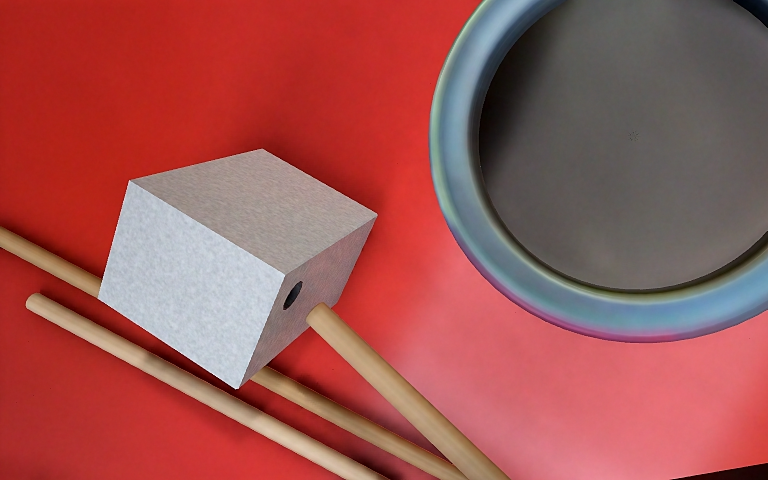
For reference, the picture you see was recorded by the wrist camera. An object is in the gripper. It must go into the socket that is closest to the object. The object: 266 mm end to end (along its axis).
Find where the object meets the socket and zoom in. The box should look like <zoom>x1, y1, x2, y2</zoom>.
<zoom>260, 240, 430, 410</zoom>
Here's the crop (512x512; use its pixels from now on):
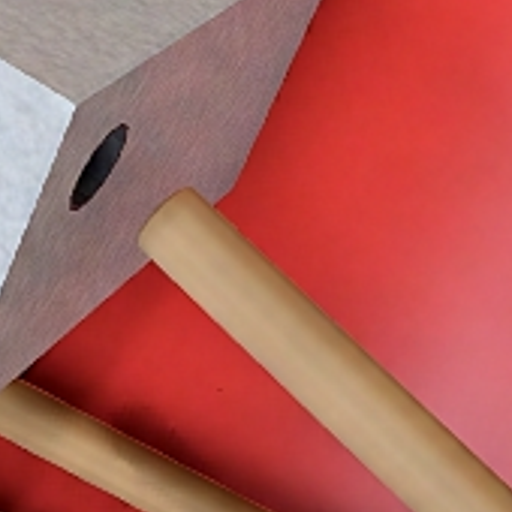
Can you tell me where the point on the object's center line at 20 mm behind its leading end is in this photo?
(335, 378)
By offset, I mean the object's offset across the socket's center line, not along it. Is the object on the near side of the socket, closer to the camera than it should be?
No
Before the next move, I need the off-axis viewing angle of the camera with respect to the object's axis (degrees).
76
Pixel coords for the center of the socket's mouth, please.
(99, 167)
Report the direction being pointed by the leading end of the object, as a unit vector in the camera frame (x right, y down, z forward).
[-0.73, -0.64, 0.24]
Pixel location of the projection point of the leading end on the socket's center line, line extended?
(156, 202)
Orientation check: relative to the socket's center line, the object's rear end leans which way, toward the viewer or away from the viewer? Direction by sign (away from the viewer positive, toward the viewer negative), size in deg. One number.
-2
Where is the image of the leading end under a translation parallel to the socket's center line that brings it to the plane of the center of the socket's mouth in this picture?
(107, 179)
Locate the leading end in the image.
(163, 213)
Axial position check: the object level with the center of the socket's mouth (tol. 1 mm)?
No
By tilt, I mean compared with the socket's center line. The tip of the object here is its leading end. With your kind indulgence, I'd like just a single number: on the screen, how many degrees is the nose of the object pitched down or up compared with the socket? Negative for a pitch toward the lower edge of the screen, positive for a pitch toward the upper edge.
+12°
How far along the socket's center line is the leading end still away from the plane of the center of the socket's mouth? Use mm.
5.6 mm
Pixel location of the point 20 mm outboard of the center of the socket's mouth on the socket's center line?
(305, 293)
